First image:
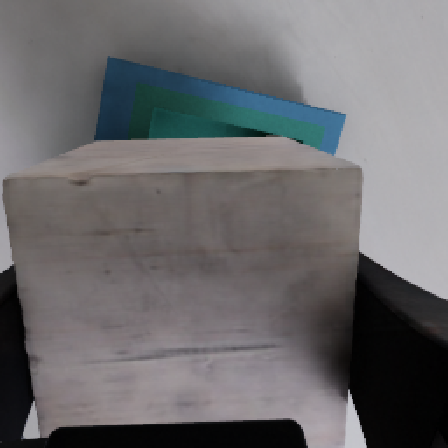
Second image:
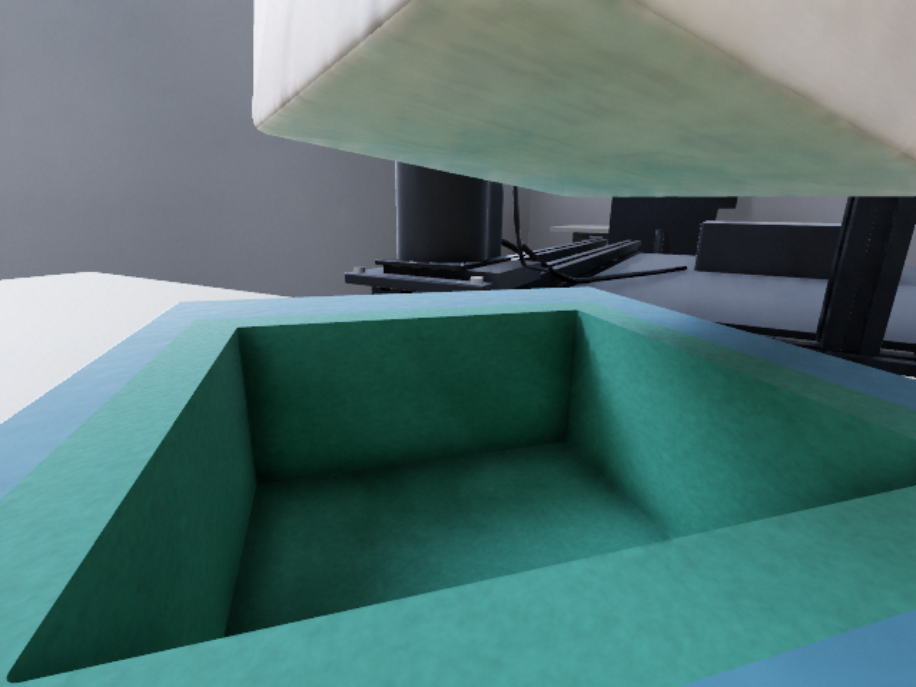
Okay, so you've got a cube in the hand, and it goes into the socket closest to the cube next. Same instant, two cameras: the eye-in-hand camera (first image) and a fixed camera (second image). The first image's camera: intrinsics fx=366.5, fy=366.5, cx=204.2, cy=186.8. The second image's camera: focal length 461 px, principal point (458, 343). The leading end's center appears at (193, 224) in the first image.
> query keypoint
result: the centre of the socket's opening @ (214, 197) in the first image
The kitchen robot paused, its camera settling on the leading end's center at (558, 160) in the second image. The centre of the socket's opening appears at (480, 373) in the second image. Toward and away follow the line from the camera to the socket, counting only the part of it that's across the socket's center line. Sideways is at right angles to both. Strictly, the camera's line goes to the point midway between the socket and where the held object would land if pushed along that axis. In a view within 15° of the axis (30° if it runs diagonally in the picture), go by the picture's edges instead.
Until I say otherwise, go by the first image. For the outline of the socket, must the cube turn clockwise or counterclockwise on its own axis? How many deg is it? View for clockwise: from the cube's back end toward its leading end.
Clockwise, 14 degrees
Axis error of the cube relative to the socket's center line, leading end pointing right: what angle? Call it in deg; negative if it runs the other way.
6
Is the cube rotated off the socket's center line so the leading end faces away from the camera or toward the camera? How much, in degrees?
Away, 4 degrees
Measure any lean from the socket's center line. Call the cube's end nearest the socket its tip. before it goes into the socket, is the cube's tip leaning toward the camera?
no
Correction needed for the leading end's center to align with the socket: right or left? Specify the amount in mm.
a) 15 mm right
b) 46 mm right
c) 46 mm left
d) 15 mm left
a
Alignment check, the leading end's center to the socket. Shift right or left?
Right
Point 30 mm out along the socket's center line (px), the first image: (225, 214)
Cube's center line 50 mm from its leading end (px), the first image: (191, 275)
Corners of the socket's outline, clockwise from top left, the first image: (153, 107), (304, 140), (266, 275), (125, 255)
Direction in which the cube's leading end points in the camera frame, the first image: [-0.02, -0.22, 0.97]
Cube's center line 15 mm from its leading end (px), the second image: (575, 56)
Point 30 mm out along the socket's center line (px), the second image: (486, 169)
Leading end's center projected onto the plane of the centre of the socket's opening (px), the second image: (544, 354)
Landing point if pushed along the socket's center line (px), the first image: (186, 204)
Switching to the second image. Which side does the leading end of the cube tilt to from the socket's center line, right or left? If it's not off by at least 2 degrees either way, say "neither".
Left
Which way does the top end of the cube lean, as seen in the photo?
Right
